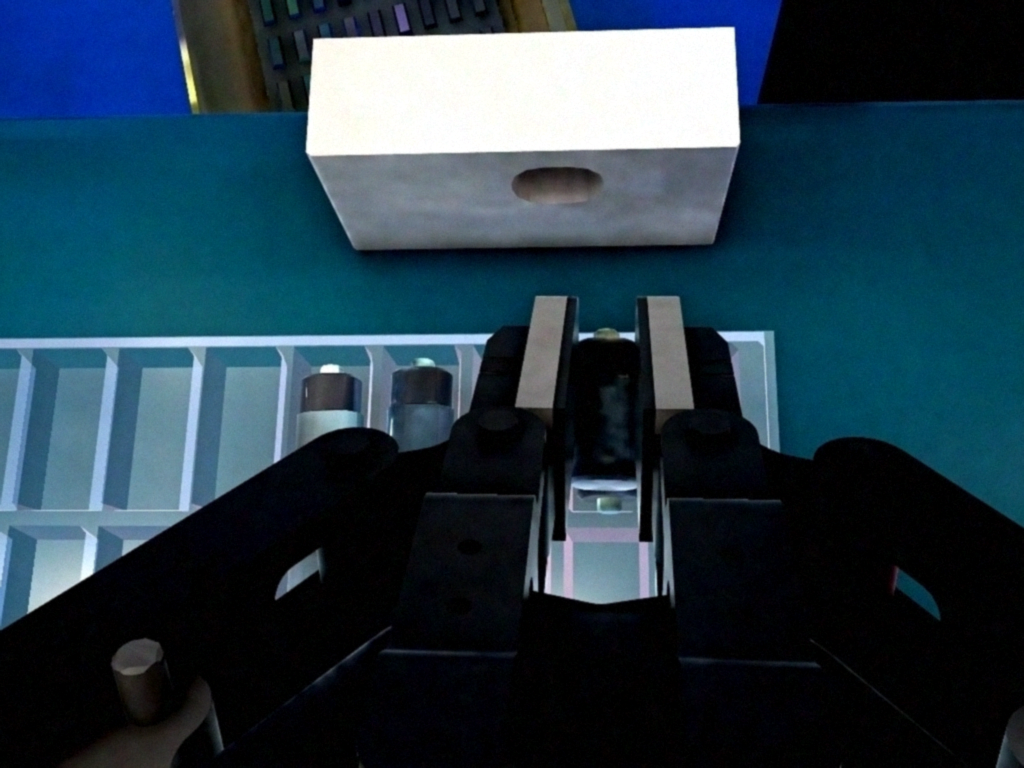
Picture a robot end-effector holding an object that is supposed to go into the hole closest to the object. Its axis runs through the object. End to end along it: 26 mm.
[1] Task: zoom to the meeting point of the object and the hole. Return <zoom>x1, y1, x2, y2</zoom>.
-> <zoom>360, 80, 810, 530</zoom>
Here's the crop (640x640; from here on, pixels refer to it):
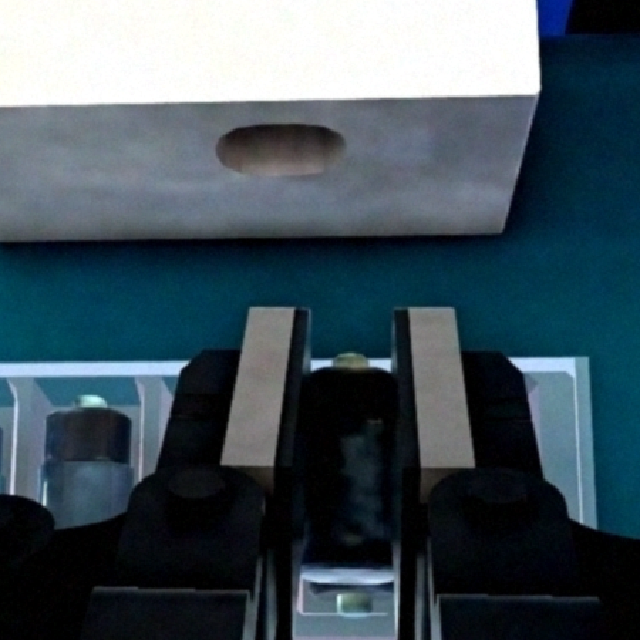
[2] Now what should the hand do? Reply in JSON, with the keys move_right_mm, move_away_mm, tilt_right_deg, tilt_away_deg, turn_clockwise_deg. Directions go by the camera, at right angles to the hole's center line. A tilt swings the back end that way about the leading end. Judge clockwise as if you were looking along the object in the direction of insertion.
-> {"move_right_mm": -8.1, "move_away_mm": -4.0, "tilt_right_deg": 1, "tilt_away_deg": 0, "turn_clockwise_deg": 0}
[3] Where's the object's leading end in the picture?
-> [350, 357]
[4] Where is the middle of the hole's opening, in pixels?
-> [281, 150]
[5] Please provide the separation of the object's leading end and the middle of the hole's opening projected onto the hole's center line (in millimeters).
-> 25.2 mm
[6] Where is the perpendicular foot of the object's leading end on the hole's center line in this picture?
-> [281, 347]
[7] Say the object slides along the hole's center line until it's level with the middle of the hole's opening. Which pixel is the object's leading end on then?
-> [347, 163]
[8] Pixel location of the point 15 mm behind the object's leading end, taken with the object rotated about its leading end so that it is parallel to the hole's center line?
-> [352, 479]
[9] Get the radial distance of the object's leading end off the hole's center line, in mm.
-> 9.0 mm
